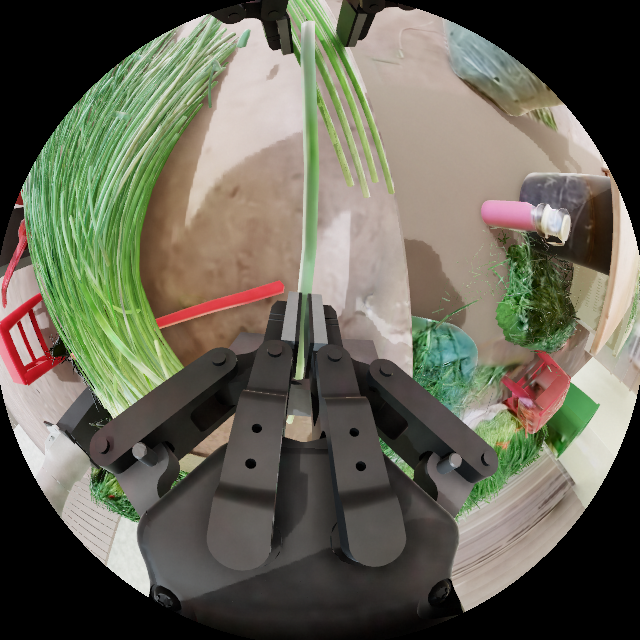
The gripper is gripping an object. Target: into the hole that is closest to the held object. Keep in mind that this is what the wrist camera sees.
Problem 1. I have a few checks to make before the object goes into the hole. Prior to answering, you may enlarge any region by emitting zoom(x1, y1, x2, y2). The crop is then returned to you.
zoom(230, 310, 330, 410)
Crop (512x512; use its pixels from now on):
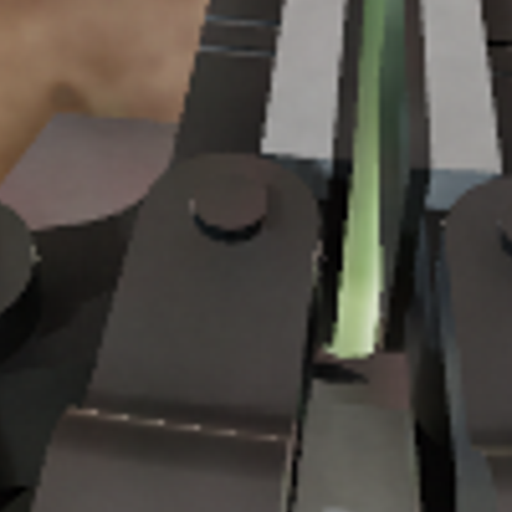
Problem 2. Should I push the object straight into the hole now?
Not yet. Shift the object 0.22 cm to the left. Then guide it straight in.
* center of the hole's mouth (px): (327, 371)
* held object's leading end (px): (344, 358)
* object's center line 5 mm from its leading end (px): (343, 326)
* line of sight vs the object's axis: 51°
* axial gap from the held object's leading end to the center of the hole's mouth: 0.18 cm
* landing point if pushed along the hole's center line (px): (344, 369)
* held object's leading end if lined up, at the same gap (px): (326, 360)
